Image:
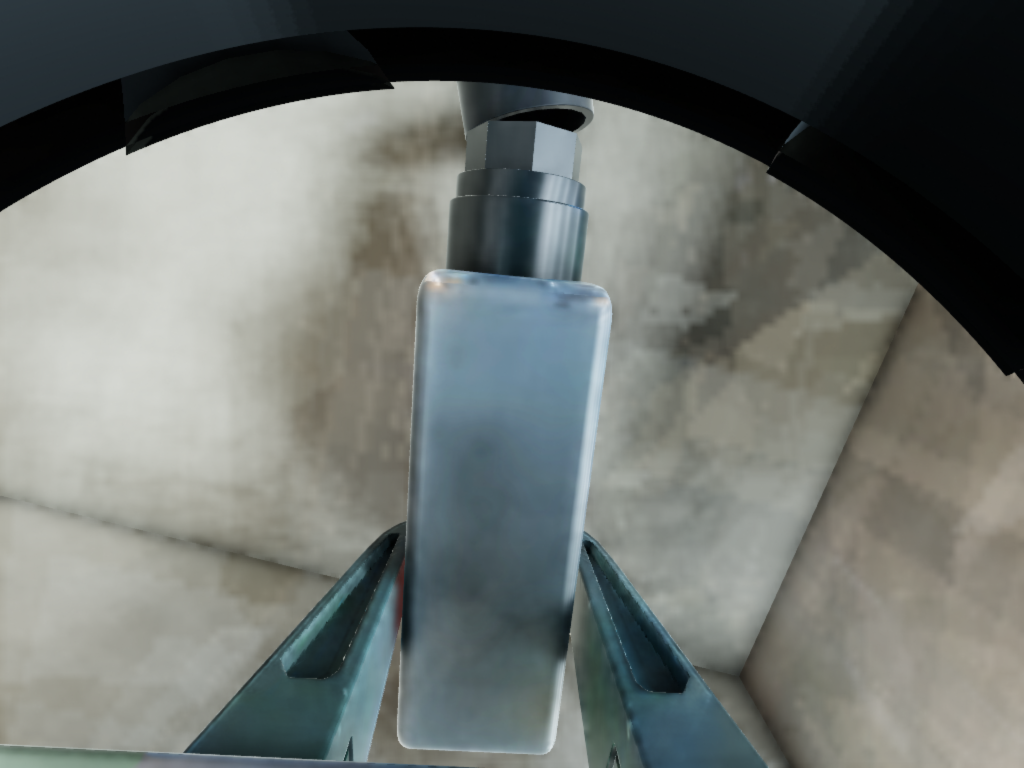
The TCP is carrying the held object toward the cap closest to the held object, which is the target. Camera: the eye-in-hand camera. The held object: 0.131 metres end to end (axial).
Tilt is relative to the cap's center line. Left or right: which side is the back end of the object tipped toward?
Left
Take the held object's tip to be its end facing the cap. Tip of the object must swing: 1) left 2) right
1
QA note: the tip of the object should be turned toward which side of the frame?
Left
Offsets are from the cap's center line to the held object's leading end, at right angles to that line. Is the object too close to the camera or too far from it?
Too close
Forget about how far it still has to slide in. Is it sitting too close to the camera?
Yes
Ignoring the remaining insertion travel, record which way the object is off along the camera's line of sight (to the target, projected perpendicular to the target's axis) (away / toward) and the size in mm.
Toward, 11 mm
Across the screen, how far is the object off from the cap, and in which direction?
1 mm to the left
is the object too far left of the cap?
yes
